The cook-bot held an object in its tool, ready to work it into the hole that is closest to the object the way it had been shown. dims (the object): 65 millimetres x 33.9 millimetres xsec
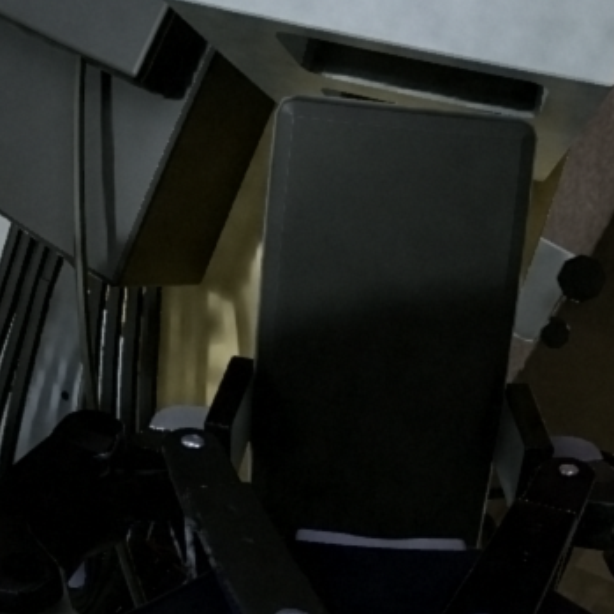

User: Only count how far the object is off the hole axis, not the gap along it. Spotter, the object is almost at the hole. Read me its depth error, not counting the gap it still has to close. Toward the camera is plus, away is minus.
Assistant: -3 mm

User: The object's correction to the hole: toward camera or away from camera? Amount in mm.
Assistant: Toward camera, 3 mm.

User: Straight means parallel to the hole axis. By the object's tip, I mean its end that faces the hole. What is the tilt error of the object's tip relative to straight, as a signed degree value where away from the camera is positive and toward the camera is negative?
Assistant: -13°

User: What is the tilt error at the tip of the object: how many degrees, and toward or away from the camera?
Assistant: 13° toward the camera

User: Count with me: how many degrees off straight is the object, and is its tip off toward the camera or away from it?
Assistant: 13 degrees, toward the camera.

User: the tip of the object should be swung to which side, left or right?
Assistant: right

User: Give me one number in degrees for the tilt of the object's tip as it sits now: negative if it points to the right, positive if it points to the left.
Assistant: +8°
